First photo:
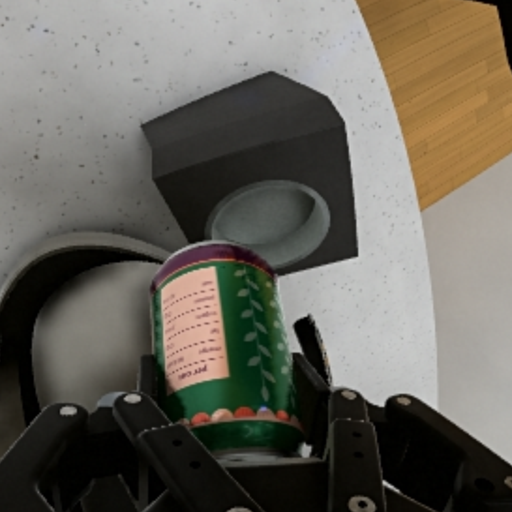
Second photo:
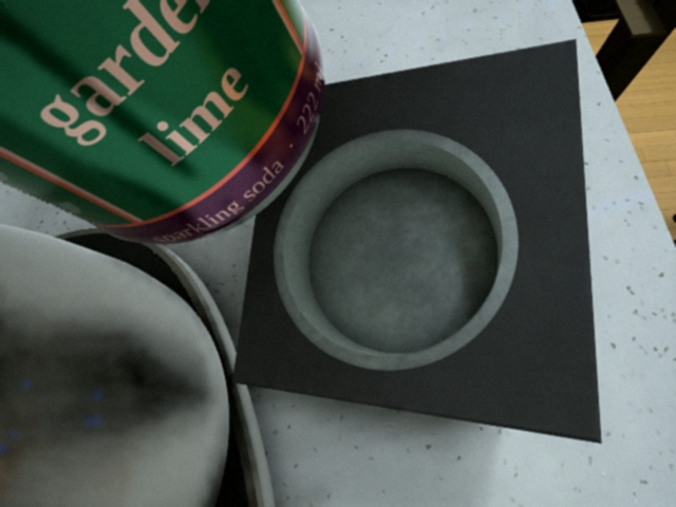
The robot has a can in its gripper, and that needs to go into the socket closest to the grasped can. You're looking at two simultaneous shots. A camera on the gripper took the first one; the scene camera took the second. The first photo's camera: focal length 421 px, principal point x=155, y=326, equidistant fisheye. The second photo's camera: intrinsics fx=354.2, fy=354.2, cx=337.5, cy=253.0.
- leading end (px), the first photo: x=212, y=281
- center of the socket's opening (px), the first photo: x=268, y=230
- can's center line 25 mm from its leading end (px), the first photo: x=217, y=324
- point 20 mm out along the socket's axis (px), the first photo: x=275, y=258
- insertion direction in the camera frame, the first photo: [-0.01, -0.85, 0.53]
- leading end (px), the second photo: x=214, y=132
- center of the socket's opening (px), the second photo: x=381, y=241
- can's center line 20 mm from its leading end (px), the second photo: x=141, y=61
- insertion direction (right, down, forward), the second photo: [0.35, 0.22, 0.91]
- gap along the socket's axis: 37 mm
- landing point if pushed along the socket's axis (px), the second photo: x=291, y=194
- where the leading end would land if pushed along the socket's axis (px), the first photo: x=205, y=225

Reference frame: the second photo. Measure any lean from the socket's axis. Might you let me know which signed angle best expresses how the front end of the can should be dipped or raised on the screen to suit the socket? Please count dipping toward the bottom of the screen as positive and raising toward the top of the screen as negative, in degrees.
-5°

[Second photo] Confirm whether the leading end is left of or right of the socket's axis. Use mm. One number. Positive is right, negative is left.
-29

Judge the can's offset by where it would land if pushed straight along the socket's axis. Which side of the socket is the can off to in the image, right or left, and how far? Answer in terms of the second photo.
Left, 29 mm

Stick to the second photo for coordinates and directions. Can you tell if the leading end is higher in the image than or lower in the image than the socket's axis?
higher

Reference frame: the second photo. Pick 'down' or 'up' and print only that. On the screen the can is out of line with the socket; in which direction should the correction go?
down

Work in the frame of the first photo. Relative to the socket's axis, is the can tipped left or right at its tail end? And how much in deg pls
1° right

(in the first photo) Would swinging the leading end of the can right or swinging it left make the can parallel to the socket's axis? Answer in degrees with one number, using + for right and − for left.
+1
